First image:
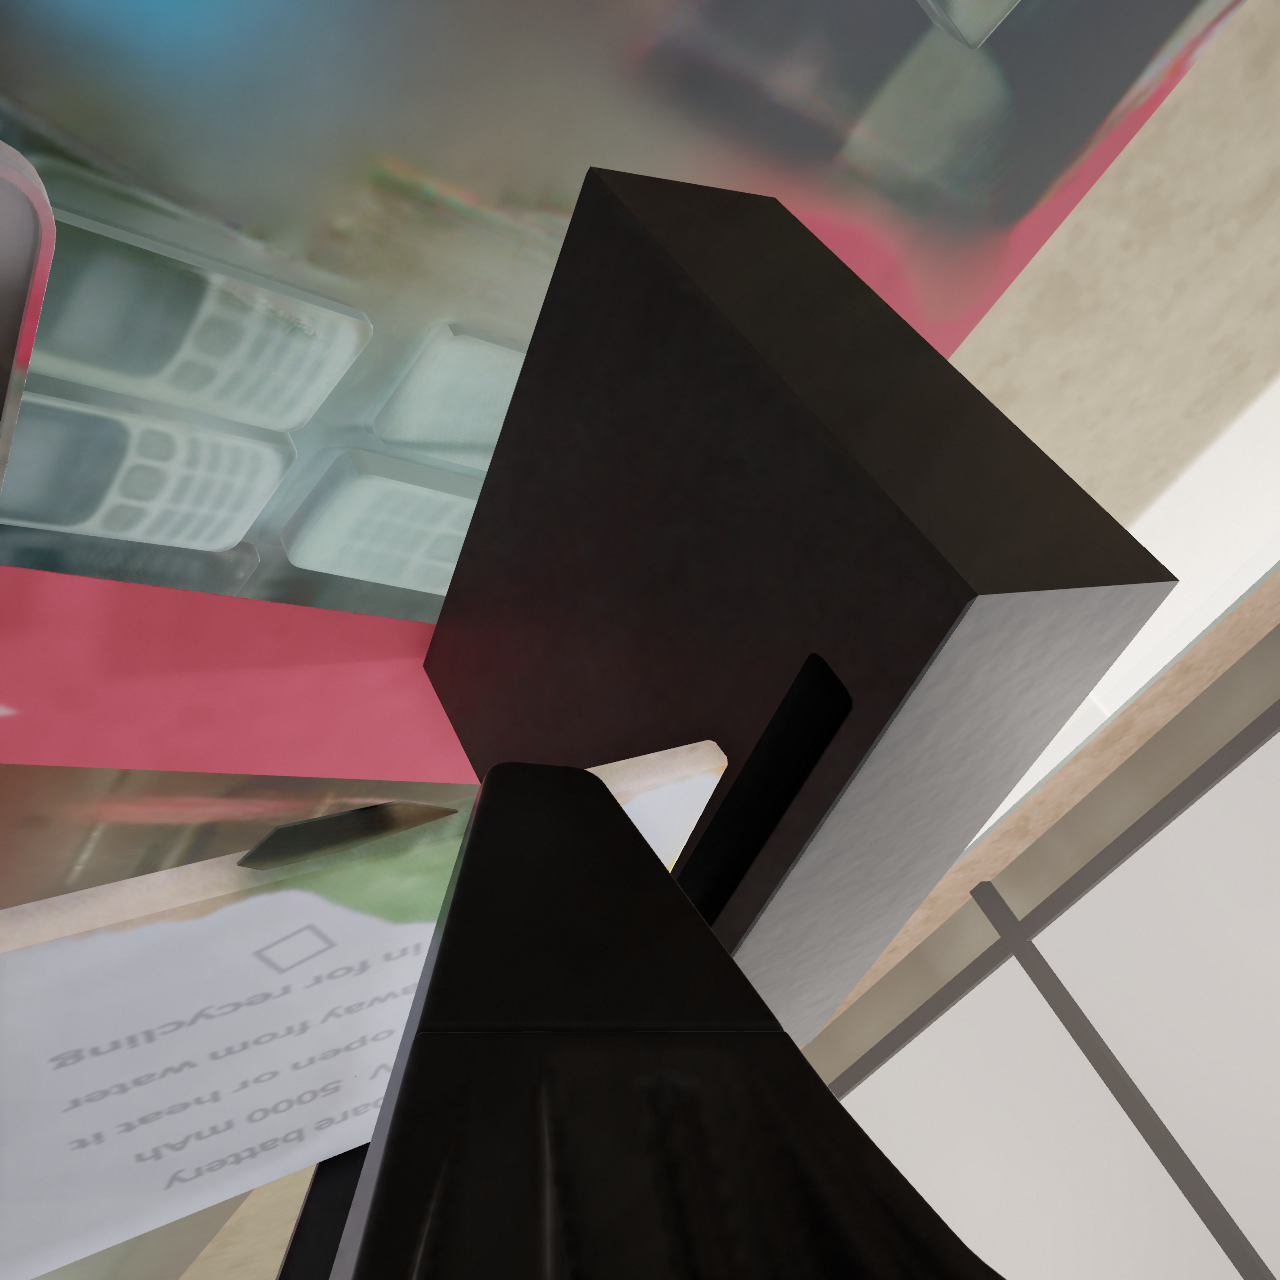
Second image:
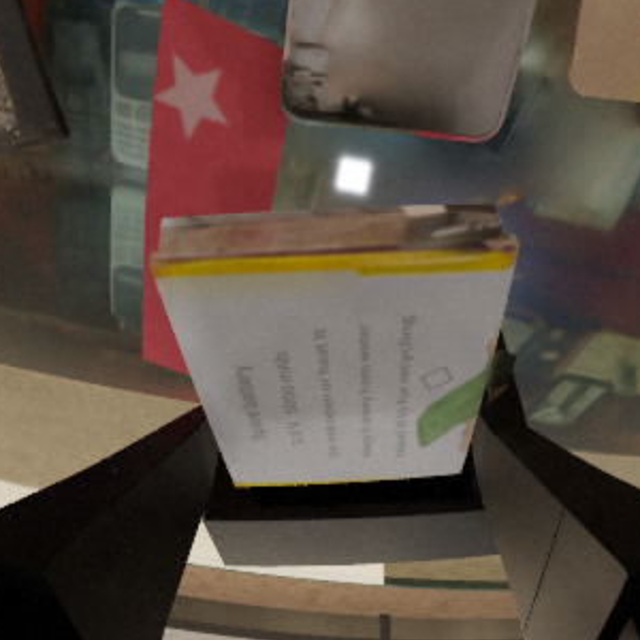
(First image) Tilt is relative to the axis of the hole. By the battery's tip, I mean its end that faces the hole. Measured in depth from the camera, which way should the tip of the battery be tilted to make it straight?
Toward the camera
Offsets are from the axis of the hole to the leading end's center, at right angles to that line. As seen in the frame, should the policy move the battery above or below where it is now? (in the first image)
Above
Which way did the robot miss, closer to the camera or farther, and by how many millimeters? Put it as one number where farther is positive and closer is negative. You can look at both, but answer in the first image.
+2 mm
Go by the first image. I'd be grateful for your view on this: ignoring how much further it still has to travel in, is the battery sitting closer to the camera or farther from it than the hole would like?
farther
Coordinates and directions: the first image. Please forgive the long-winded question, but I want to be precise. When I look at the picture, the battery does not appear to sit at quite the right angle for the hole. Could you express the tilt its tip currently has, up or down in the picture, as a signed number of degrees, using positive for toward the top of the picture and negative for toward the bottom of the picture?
+4.2°
